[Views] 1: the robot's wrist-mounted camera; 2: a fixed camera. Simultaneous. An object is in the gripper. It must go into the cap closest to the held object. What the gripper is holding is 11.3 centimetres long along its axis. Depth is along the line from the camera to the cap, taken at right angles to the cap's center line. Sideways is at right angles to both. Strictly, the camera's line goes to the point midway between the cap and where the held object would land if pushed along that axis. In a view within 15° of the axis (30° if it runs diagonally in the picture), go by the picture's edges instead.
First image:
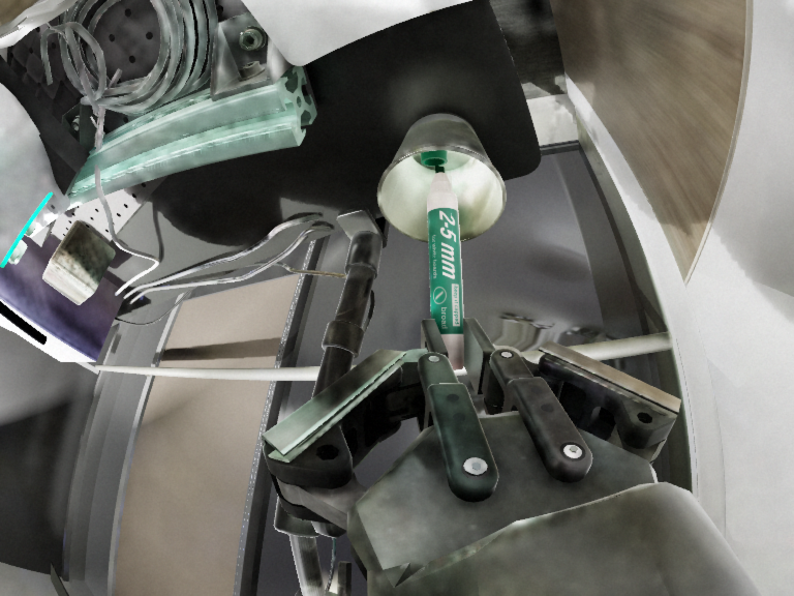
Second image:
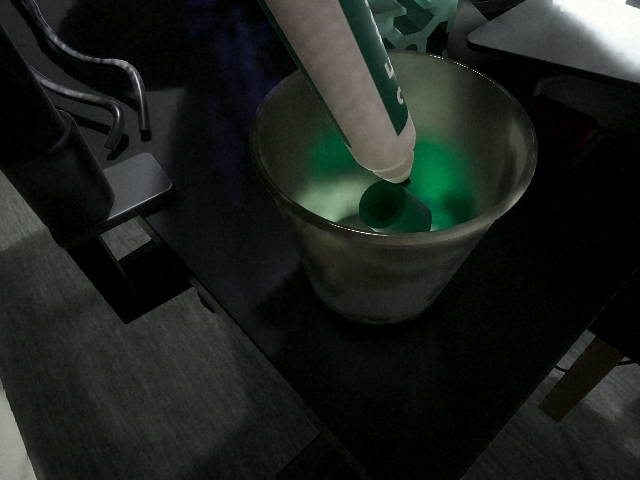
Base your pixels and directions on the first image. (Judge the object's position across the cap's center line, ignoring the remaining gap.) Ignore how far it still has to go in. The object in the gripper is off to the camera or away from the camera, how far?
To the camera, 9.6 mm.

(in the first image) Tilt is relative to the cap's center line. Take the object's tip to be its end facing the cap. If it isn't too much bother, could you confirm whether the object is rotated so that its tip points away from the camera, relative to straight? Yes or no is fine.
Yes

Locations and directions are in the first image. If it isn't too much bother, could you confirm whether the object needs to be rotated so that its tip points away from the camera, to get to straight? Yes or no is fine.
No

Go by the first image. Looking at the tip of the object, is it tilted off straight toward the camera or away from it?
Away

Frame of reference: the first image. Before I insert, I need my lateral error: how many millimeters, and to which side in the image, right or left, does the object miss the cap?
2.5 mm, right
